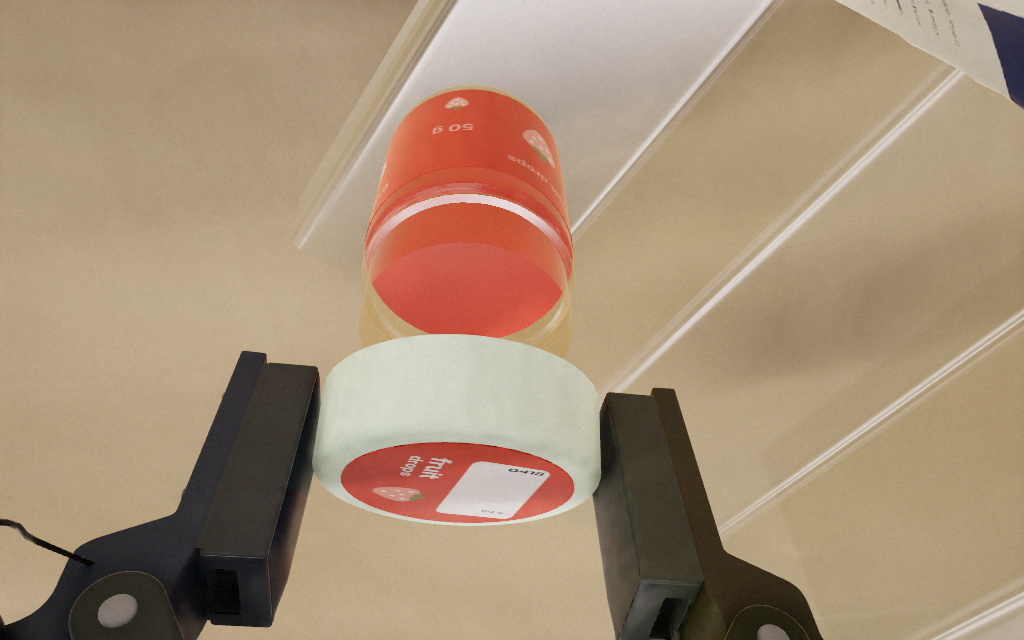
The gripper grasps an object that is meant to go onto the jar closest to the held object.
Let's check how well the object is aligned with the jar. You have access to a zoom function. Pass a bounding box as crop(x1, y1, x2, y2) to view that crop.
crop(300, 220, 720, 640)
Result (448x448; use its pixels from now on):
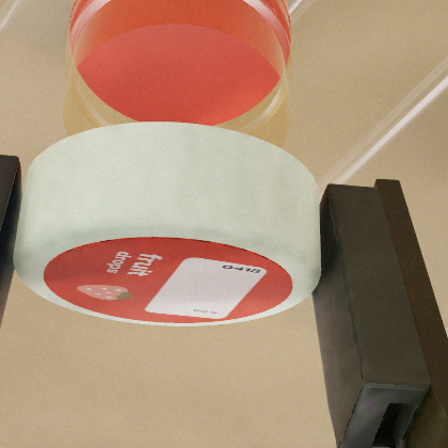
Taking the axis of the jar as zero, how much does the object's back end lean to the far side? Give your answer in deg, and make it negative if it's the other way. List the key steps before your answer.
If it were straight, the object would be seen about 44° from end-on
It's seen about 65° from end-on
Its back end leans 65 - 44 = 21° to the far side, so its leading end points to the near side
=> +21
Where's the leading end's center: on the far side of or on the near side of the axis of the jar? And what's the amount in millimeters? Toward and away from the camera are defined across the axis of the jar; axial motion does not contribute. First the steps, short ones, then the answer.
Leading end at [173, 194], jar at [177, 120]
Gap along the axis ≈ 19.4 mm
Pushed straight on, it lands at [177, 129]
Its miss has a component of 8.8 px to the far side
Scale that way ≈ 3.7 px/mm
Offset = 8.8 / 3.7 = 2.4 mm
=> 2.4 mm to the far side
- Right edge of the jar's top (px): [290, 127]
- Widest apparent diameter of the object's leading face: 293 px
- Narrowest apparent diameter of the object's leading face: 127 px
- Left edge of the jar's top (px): [61, 113]
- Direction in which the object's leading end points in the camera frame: [0.02, -0.85, 0.53]
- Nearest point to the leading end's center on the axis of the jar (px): [172, 185]
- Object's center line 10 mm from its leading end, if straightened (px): [170, 233]
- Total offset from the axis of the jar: 2.4 mm
